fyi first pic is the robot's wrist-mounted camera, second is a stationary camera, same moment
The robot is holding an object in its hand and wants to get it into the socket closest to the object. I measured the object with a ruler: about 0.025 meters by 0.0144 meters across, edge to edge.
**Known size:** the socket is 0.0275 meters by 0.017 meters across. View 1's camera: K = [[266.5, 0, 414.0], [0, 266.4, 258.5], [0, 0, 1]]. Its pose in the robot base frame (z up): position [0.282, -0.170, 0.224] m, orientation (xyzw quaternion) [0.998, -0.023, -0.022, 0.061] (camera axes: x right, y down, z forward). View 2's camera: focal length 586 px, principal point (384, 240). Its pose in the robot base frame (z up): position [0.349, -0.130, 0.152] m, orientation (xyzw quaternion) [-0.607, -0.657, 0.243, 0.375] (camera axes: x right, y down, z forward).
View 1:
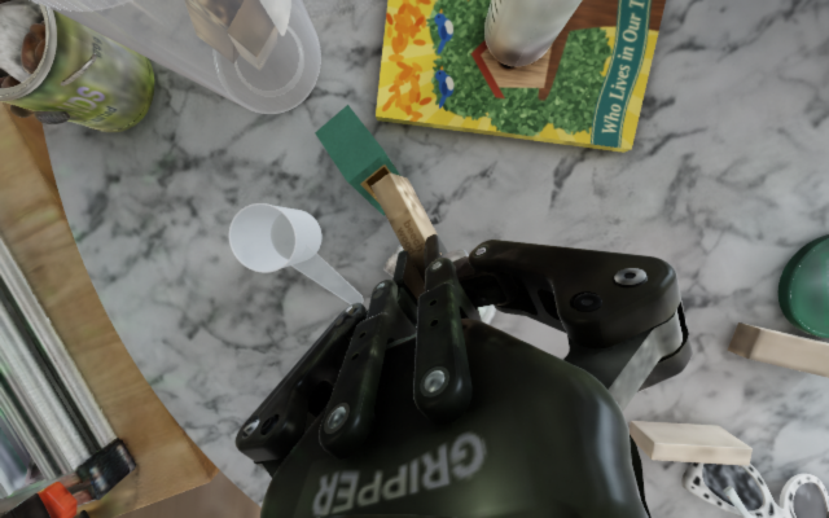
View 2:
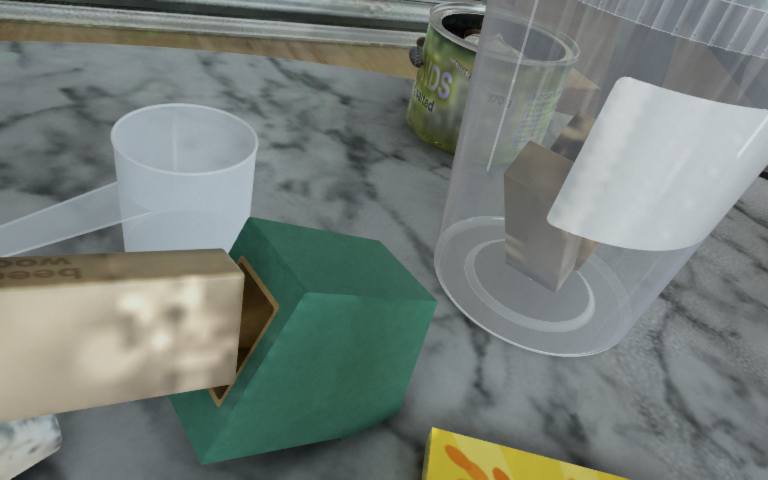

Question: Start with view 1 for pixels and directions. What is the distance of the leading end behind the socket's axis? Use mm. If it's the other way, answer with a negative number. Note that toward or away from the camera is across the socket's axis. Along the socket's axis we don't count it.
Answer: -10
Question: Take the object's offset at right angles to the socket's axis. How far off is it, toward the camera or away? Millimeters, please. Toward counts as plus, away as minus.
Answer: +10 mm
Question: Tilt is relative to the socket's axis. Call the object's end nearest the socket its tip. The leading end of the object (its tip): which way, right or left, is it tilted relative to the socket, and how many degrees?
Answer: Right, 9°
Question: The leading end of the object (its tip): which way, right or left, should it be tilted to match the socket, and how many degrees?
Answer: Left, 9°
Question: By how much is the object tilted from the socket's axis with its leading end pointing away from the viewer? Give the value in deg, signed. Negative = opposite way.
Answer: -18
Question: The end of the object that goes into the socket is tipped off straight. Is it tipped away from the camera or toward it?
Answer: toward
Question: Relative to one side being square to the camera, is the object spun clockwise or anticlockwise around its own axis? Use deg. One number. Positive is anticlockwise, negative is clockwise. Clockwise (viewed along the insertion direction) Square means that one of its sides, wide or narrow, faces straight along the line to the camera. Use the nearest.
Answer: 21
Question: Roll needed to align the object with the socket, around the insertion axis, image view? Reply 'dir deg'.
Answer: cw 16
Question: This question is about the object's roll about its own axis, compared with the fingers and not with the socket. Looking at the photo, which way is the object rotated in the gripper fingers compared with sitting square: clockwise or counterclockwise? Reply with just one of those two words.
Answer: counterclockwise
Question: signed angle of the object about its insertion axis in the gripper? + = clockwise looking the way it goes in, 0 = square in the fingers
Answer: -8°
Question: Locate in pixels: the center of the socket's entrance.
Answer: (382, 186)
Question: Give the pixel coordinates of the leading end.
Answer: (389, 181)
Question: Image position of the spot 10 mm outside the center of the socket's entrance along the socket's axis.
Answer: (390, 197)
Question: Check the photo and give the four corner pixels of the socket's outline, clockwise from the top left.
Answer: (362, 184), (384, 166), (400, 188), (381, 203)
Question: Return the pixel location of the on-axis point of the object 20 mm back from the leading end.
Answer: (405, 211)
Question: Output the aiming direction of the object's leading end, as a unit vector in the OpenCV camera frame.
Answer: [-0.46, -0.89, 0.04]
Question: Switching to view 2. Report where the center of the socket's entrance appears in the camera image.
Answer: (230, 330)
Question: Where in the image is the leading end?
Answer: (230, 314)
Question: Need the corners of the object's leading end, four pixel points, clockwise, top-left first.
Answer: (224, 246), (246, 273), (236, 385), (216, 350)
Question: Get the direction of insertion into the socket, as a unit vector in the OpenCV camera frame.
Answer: [0.64, 0.12, 0.76]
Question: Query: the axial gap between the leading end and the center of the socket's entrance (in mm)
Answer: 8 mm
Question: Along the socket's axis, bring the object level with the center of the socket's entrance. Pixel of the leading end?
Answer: (259, 315)
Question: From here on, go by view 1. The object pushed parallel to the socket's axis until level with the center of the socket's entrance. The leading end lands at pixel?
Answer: (383, 173)
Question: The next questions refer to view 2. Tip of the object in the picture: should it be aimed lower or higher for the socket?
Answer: lower
